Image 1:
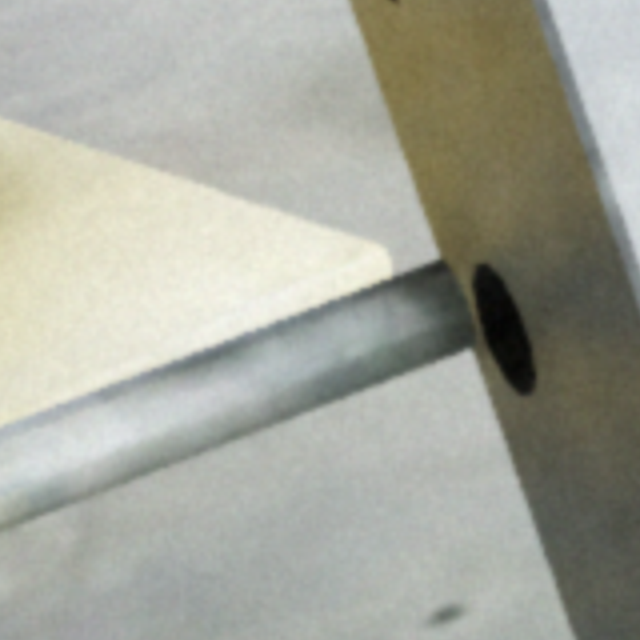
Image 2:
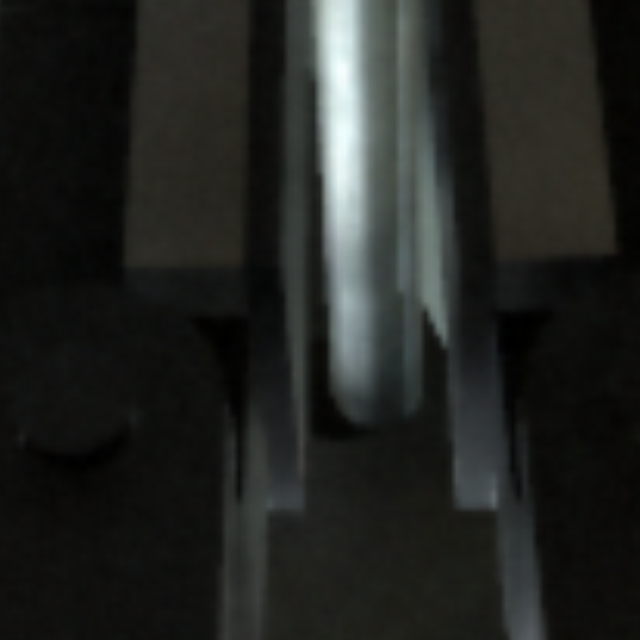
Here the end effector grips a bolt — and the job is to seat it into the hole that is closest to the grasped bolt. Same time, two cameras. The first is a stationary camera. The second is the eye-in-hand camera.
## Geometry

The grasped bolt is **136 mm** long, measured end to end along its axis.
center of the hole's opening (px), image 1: (503, 330)
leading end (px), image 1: (455, 303)
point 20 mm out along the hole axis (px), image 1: (190, 446)
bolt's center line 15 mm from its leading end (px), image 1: (223, 393)
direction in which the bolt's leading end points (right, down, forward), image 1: [0.91, -0.36, 0.21]
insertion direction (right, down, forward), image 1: [0.91, -0.34, 0.23]
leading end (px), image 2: (377, 391)
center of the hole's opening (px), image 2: (338, 387)
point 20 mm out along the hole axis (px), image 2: (326, 187)
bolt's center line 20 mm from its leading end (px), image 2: (370, 183)
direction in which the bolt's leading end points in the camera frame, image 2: [0.05, 0.76, 0.64]
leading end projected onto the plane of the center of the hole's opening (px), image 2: (377, 407)
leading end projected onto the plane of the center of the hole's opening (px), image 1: (481, 294)
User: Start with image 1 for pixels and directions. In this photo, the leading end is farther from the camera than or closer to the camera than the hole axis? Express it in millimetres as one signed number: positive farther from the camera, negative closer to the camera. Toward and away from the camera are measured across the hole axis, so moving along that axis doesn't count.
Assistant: 1.7
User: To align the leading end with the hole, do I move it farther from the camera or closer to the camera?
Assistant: closer
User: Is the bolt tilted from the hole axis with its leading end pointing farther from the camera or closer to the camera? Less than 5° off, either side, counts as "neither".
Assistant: neither
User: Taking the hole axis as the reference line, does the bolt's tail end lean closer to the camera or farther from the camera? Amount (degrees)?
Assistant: 1° farther
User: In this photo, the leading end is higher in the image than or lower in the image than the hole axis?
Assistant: higher
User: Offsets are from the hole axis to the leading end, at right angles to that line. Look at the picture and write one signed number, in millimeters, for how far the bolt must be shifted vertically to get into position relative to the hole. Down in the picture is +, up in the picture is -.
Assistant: +2.5 mm
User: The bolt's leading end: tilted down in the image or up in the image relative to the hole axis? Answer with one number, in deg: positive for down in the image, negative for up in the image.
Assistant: -1
